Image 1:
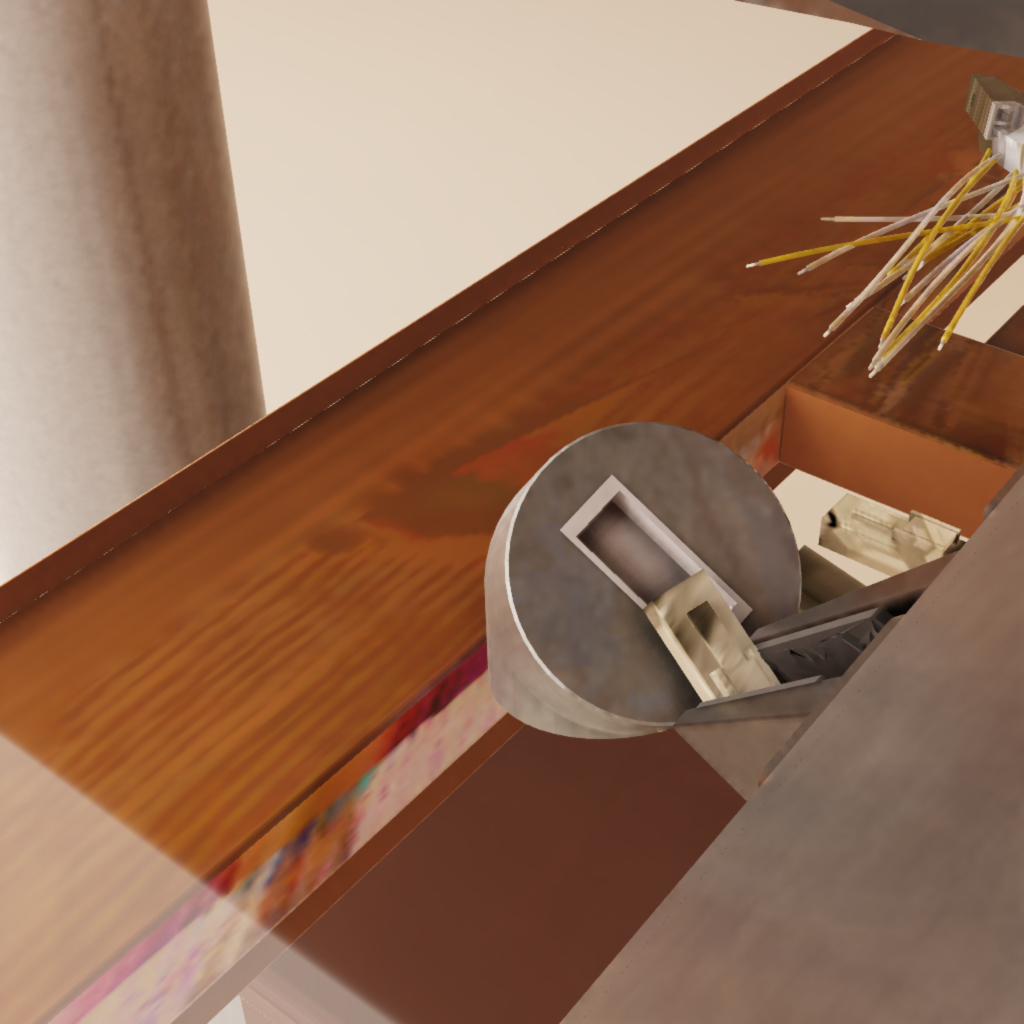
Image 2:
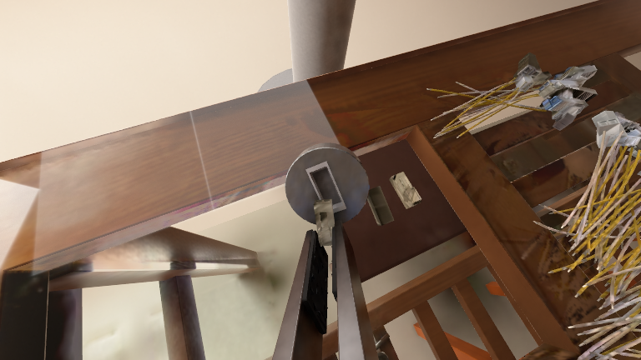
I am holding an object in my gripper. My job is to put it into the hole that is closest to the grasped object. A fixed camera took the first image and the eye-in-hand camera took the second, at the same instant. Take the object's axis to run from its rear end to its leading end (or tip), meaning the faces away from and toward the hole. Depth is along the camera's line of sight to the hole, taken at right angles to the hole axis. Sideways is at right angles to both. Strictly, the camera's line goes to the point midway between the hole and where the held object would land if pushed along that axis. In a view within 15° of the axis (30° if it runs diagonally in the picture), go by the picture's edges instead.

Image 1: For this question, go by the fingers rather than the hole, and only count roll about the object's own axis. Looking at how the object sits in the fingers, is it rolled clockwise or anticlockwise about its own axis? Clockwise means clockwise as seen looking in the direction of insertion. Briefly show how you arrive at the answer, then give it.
Across its leading end, its midline runs from (667, 593) to (757, 731)
Square in the fingers, that would run from (652, 606) to (773, 717)
So it's rolled about 15° clockwise
=> clockwise
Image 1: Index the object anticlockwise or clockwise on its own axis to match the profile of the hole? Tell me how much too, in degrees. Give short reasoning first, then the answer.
Across its leading end, its midline runs from (667, 593) to (757, 731)
Matched to the hole, that would run from (652, 607) to (773, 717)
So it's rolled about 15° clockwise
=> 15° anticlockwise
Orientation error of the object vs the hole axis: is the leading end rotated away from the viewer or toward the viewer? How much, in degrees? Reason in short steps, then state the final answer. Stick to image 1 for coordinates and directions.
If it were straight, the object would be seen about 20° from end-on
It's seen about 19° from end-on
Its rear end leans 20 - 19 = 1° toward the viewer, so its leading end points away from the viewer
=> 1° away
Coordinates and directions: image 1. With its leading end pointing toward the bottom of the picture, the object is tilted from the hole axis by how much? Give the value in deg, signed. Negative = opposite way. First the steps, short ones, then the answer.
Leading end at (712, 661)
10 mm back along its center line: (728, 651)
If it were straight, that would be at (732, 654)
The difference has a component of 5.0 px toward the top of the picture
At about 6.07 px/mm, that's 5.0 / 6.07 = 0.8 mm
Its rear end leans asin(0.8 / 10) = 5° that way, so its leading end points toward the bottom of the picture
=> 5
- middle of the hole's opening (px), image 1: (657, 570)
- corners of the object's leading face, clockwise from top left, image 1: (642, 609), (692, 578), (782, 714), (732, 747)
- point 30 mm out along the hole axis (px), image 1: (712, 536)
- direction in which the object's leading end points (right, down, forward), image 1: [-0.14, 0.27, 0.95]
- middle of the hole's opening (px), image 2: (326, 189)
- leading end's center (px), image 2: (325, 219)
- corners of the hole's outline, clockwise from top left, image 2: (309, 172), (326, 166), (343, 205), (326, 211)
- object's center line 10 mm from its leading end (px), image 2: (324, 226)
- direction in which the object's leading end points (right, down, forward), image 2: [0.09, -0.23, 0.97]
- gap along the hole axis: 6.5 mm
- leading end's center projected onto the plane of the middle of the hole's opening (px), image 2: (326, 215)
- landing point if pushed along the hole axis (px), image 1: (700, 666)
